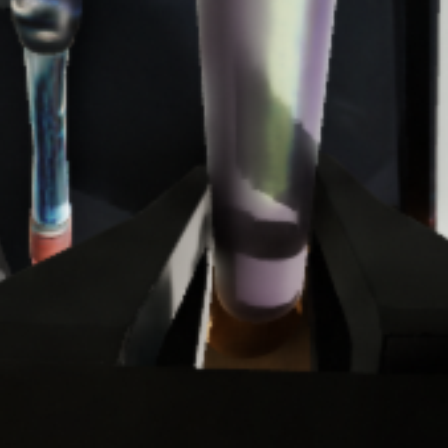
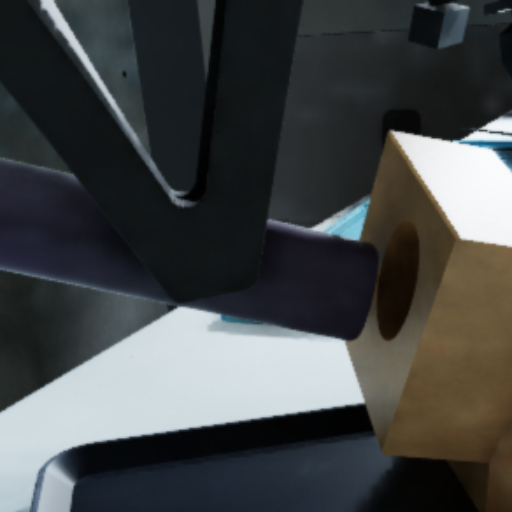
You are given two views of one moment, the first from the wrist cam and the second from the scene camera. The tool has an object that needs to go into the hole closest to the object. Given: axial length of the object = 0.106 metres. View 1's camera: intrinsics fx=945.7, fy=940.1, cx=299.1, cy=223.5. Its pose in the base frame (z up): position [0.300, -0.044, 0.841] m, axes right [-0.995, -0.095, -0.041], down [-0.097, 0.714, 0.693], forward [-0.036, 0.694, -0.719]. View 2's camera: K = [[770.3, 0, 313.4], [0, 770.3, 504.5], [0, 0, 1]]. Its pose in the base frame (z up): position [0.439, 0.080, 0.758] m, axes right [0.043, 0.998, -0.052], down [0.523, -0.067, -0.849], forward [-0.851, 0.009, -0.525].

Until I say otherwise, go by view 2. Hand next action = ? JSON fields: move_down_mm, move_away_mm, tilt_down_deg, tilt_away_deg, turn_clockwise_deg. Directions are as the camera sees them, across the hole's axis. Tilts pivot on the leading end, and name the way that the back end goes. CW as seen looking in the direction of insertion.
{"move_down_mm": -2.8, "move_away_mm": -2.9, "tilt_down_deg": 4, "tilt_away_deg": -6, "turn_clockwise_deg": 0}
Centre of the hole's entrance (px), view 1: [248, 310]
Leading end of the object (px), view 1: [257, 283]
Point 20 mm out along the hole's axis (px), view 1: [235, 258]
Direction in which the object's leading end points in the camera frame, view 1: [-0.05, 0.50, 0.86]
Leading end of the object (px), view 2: [365, 294]
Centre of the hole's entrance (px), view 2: [396, 282]
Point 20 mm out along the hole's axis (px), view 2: [287, 267]
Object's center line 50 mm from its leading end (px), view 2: [83, 235]
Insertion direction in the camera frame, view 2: [0.97, 0.05, 0.26]
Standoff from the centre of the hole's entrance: 4.6 mm
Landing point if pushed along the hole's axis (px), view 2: [389, 297]
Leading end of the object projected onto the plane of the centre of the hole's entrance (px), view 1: [260, 295]
